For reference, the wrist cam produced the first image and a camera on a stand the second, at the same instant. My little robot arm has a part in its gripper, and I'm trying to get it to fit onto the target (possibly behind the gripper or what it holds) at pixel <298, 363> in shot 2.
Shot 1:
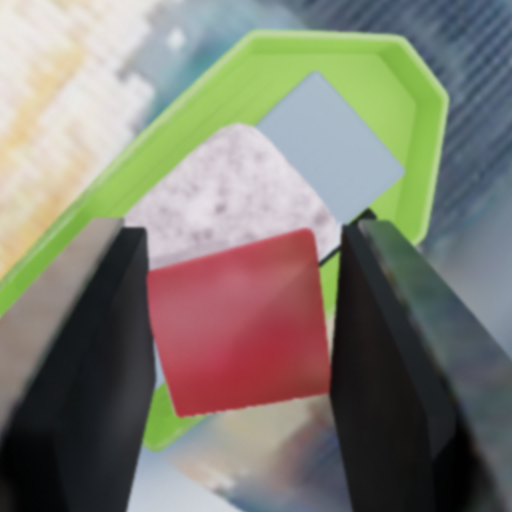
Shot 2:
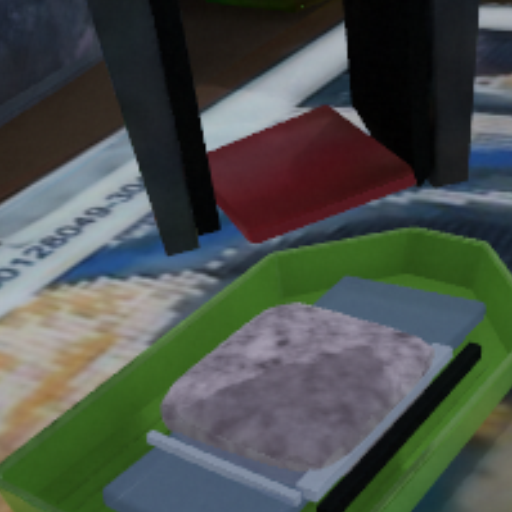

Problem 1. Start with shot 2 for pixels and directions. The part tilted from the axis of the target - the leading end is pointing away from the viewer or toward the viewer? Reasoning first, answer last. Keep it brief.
Leading end at (294, 176)
10 mm back along its center line: (285, 104)
If it were straight, that would be at (290, 100)
The difference has a component of 2.5 px toward the viewer
At about 2.79 px/mm, that's 2.5 / 2.79 = 0.9 mm
Its tail end leans asin(0.9 / 10) = 5° that way, so its leading end points away from the viewer
So: away

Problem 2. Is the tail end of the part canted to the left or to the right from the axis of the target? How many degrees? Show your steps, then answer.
Leading end at (294, 176)
10 mm back along its center line: (285, 104)
If it were straight, that would be at (290, 100)
The difference has a component of 4.7 px to the left
At about 8.32 px/mm, that's 4.7 / 8.32 = 0.6 mm
Its tail end leans asin(0.6 / 10) = 3° that way, so its leading end points to the right
So: left, 3°

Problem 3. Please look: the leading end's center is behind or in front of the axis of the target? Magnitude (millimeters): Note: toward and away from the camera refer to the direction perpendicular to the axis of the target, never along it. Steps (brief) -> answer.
Shot 2: leading end at (294, 176), target at (298, 363)
Shot 1: leading end at (239, 326), target at (224, 242)
Let g be the gap along the axis, d the offset away from shot 2's camera, and s the offset to the right in shot 2
s ≈ 0.8 mm
In shot 2 it looks 24.1 mm out along the axis: 0.82 g + 0.57 d = 24.1
In shot 1 it looks 11.0 mm out along the axis: 0.29 g - 0.88 d + 0.37 s = 11.0
Solving: g = 30.8 mm, d = -2.0 mm
So: in front, 2.0 mm
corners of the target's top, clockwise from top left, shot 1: (104, 247), (240, 122), (343, 239), (210, 351)
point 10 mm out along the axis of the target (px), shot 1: (228, 260)
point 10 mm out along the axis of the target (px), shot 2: (295, 306)
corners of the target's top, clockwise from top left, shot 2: (154, 392), (280, 291), (439, 336), (320, 457)
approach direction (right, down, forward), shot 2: [0.13, 0.83, 0.55]
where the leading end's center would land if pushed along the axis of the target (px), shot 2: (304, 371)
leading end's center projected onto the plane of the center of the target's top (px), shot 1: (226, 254)

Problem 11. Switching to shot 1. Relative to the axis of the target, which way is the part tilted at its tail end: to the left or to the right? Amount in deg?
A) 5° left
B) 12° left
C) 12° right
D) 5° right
A

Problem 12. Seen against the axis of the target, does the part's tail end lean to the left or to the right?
left

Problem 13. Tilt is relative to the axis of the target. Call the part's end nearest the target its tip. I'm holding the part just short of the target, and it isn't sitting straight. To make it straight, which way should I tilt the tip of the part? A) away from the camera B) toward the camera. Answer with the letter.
A
